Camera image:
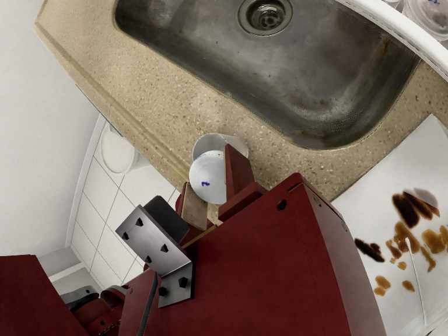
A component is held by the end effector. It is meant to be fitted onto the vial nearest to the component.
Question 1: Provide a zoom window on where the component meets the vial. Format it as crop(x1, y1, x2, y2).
crop(140, 120, 270, 250)
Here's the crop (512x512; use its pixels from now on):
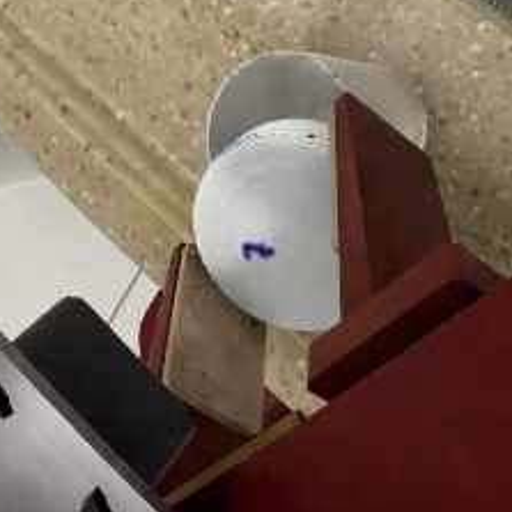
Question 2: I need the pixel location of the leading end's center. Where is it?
(305, 218)
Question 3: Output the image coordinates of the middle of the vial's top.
(280, 141)
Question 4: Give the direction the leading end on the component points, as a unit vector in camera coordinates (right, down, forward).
[0.30, -0.33, 0.89]
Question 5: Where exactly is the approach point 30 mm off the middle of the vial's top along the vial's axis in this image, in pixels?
(206, 152)
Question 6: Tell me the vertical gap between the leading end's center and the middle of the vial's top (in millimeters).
8
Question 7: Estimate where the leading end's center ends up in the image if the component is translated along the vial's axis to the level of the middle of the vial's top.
(321, 213)
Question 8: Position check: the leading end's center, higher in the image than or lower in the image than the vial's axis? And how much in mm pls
17 mm lower
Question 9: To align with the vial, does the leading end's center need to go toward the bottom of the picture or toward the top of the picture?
up
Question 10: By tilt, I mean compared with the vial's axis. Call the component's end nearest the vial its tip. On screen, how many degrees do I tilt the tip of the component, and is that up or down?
14°, down
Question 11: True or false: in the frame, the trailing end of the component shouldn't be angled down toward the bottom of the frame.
True
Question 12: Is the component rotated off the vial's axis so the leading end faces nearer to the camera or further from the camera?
further
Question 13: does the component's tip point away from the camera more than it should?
yes
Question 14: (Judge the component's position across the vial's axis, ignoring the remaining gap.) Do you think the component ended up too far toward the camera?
Yes
